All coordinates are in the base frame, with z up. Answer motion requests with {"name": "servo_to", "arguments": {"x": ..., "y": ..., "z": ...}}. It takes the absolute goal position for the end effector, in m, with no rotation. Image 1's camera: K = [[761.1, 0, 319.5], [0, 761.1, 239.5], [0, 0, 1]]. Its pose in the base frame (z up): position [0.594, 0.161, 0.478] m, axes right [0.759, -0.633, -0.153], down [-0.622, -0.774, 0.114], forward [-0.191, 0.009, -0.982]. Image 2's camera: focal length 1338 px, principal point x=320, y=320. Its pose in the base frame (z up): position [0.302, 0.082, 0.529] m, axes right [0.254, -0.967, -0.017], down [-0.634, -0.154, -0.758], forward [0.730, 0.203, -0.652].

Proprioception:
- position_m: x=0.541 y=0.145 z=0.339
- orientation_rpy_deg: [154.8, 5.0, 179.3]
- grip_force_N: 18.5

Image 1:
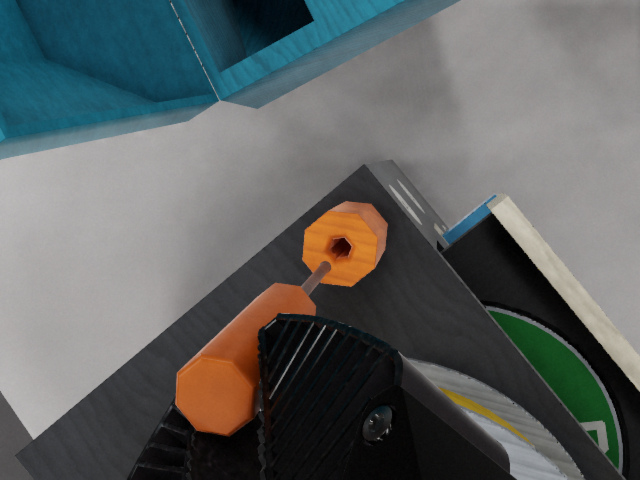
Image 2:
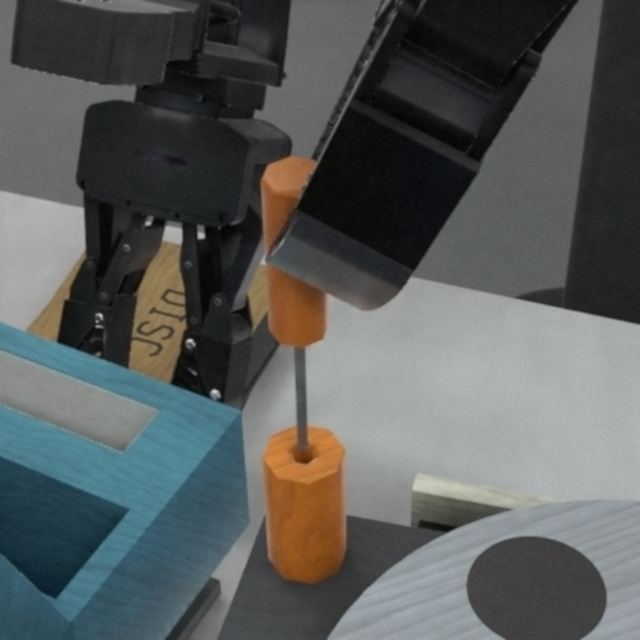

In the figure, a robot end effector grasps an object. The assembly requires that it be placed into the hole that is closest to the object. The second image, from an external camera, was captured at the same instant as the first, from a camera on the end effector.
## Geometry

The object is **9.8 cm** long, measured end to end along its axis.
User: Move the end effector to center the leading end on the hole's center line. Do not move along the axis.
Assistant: {"name": "servo_to", "arguments": {"x": 0.546, "y": 0.146, "z": 0.339}}
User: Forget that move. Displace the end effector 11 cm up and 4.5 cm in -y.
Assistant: {"name": "servo_to", "arguments": {"x": 0.541, "y": 0.100, "z": 0.449}}
